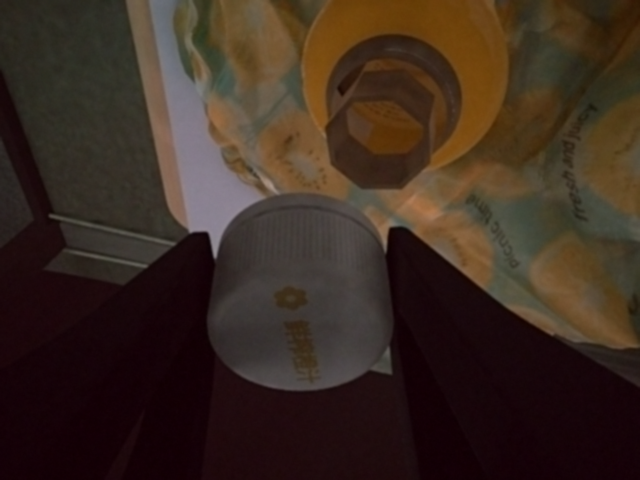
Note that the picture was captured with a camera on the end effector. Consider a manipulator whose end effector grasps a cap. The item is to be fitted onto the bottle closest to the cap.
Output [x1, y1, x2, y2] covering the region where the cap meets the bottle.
[150, 10, 530, 390]
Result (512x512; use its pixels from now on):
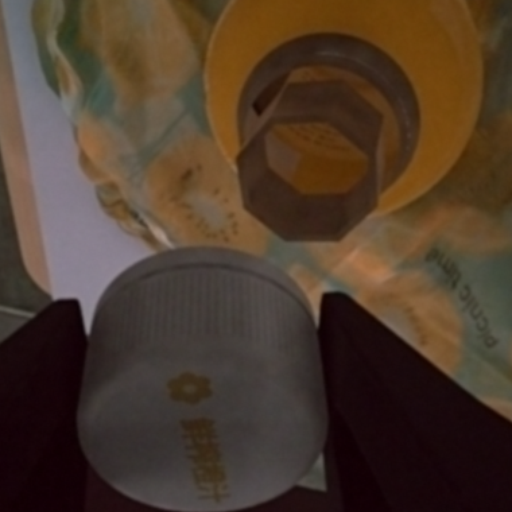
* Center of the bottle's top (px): [306, 182]
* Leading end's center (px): [204, 335]
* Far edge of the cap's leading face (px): [179, 408]
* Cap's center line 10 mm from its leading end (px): [203, 388]
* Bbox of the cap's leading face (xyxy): [92, 244, 316, 410]
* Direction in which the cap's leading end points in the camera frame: [-0.02, -0.64, 0.77]
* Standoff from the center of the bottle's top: 36.6 mm
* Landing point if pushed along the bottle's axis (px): [260, 207]
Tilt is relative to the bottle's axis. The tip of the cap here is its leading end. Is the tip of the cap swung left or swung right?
It's swung left.
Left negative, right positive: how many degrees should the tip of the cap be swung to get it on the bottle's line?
15°
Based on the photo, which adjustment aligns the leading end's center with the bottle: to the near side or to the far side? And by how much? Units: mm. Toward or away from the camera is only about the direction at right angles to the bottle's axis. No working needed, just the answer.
8.2 mm to the near side
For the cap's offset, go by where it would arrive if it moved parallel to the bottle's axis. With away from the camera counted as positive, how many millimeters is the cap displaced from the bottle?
8.2 mm
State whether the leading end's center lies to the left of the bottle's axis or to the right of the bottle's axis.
Left
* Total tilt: 15°
